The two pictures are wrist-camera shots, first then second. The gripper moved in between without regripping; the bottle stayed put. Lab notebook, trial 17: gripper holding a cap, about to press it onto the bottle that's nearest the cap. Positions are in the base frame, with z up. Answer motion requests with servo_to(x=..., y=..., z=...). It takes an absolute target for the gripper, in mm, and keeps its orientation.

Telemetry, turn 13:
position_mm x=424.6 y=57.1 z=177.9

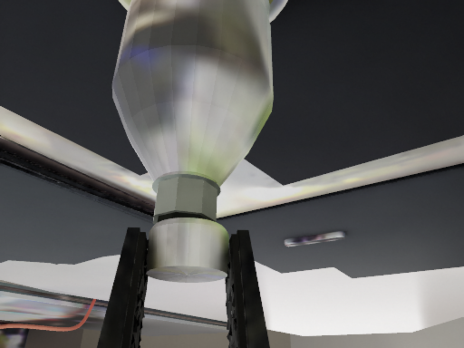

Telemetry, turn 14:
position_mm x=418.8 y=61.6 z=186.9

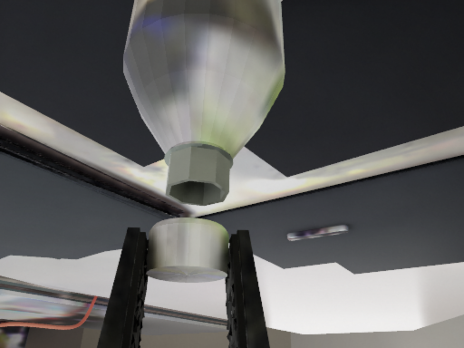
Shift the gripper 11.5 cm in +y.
servo_to(x=418.8, y=176.6, z=186.9)

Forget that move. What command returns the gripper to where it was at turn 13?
servo_to(x=424.6, y=57.1, z=177.9)
